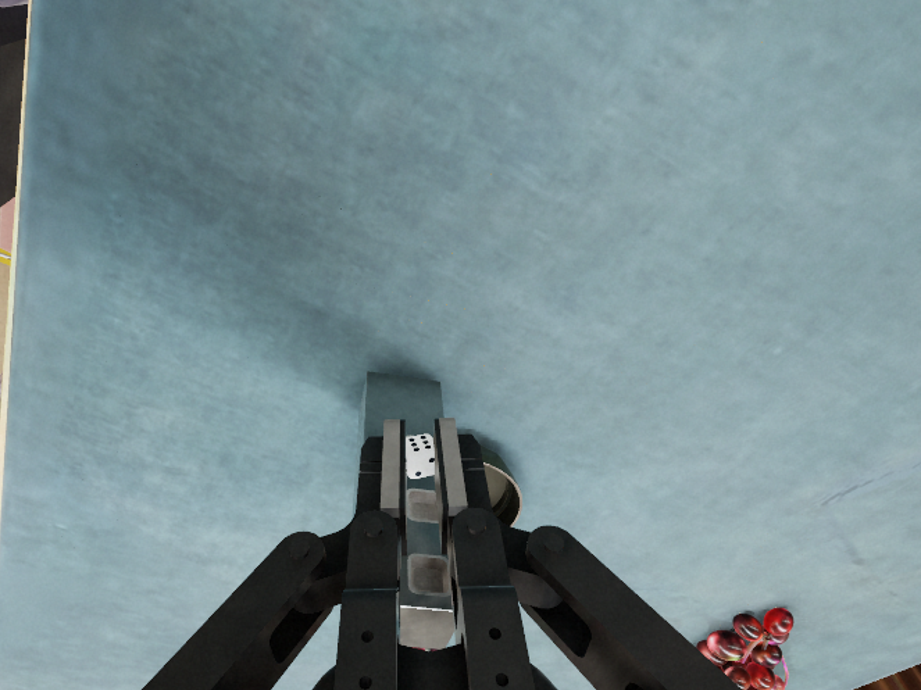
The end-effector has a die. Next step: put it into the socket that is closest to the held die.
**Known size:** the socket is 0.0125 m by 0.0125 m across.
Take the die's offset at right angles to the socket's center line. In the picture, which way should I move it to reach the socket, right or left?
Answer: right
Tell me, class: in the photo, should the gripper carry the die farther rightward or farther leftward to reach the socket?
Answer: It should carry it farther rightward.
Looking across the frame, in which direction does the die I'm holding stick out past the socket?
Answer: To the left.
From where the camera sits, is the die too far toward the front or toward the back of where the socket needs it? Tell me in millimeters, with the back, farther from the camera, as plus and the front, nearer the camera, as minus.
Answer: -4.3 mm
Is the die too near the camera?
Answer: Yes
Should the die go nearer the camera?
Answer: No
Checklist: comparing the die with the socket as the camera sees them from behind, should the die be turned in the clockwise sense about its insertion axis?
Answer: Yes
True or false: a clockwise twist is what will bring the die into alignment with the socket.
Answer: True
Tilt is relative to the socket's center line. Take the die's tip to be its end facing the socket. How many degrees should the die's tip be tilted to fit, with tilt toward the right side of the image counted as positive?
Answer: -14.2°
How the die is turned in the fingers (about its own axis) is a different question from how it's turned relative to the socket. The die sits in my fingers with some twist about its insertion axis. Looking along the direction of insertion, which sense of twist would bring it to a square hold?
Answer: Clockwise
